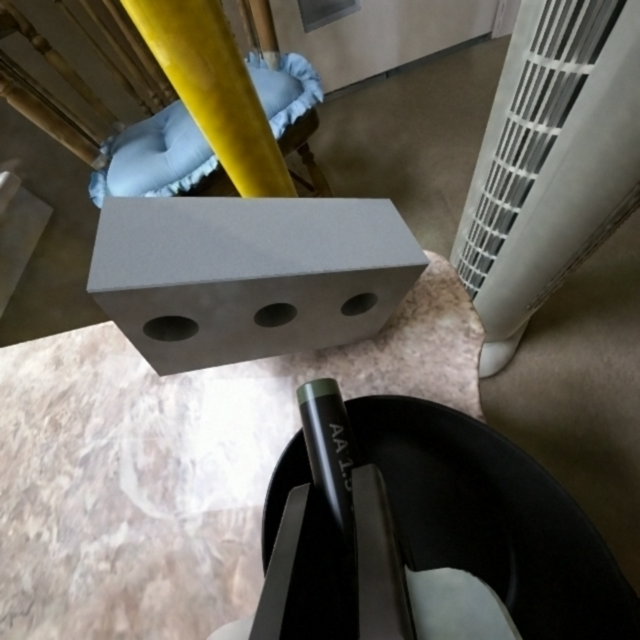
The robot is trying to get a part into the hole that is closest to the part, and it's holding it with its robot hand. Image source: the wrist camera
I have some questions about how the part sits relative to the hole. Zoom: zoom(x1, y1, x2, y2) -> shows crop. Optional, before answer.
zoom(150, 230, 500, 580)
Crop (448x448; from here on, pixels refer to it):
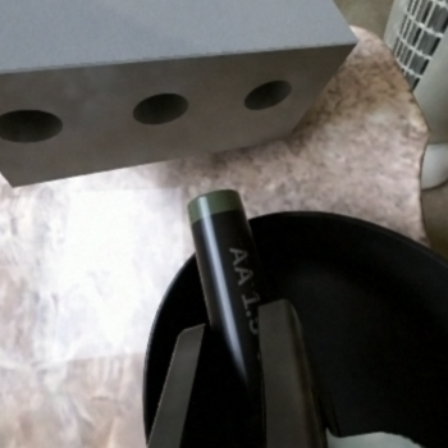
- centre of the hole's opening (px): x=161, y=109
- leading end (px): x=211, y=195
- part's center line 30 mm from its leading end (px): x=245, y=328
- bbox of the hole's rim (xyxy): [132, 93, 188, 124]
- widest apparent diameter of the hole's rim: 57 px
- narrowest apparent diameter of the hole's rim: 30 px
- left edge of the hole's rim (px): x=133, y=117
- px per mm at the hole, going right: 3.7
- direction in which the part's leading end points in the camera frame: [-0.25, -0.83, 0.50]
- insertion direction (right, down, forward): [-0.28, -0.84, 0.48]

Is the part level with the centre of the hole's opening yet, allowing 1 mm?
no
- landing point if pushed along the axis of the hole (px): x=189, y=115

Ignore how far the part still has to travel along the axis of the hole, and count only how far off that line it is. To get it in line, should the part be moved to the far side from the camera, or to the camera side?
To the camera side, 6.6 mm.

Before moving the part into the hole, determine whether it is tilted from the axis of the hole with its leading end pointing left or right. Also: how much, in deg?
right, 1°

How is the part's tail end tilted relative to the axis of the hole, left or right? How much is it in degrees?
left, 1°

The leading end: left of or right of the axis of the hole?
right

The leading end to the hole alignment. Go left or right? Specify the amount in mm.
left, 7.2 mm
